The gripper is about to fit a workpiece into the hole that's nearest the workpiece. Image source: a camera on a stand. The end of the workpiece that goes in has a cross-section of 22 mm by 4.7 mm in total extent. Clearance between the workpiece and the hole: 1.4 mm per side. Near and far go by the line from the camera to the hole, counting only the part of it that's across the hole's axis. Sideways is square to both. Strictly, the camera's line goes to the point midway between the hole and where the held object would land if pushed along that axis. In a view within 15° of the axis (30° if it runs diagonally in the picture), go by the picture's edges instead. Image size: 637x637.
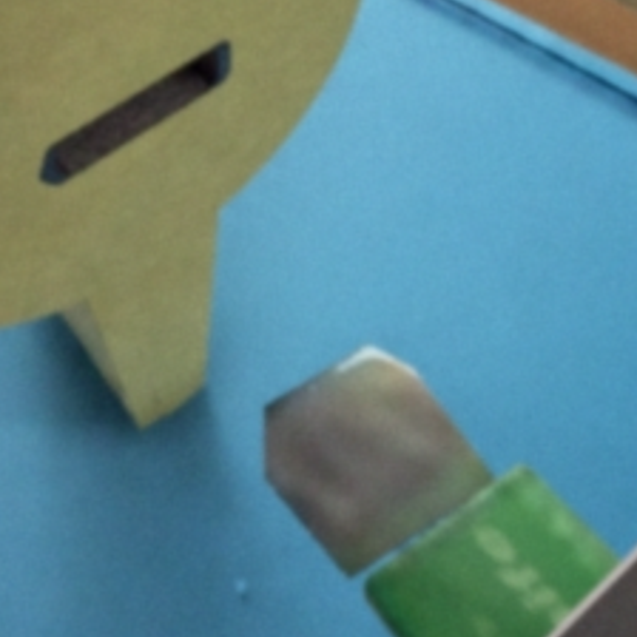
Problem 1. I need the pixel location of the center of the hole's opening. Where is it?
(138, 114)

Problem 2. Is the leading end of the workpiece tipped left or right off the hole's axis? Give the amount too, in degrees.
Left, 1°

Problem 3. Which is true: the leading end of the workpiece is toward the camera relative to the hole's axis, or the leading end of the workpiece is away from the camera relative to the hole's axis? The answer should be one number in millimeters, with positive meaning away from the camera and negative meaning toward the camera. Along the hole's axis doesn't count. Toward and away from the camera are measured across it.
+10

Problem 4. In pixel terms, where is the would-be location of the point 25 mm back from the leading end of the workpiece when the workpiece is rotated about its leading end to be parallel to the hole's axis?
(483, 586)

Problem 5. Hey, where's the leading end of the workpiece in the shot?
(307, 373)

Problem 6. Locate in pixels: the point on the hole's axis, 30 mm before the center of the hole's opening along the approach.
(302, 303)

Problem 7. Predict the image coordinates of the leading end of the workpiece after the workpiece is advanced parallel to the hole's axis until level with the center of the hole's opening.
(135, 166)

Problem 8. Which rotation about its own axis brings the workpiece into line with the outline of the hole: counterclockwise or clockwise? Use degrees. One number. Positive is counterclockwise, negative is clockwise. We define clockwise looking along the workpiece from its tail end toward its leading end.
-1
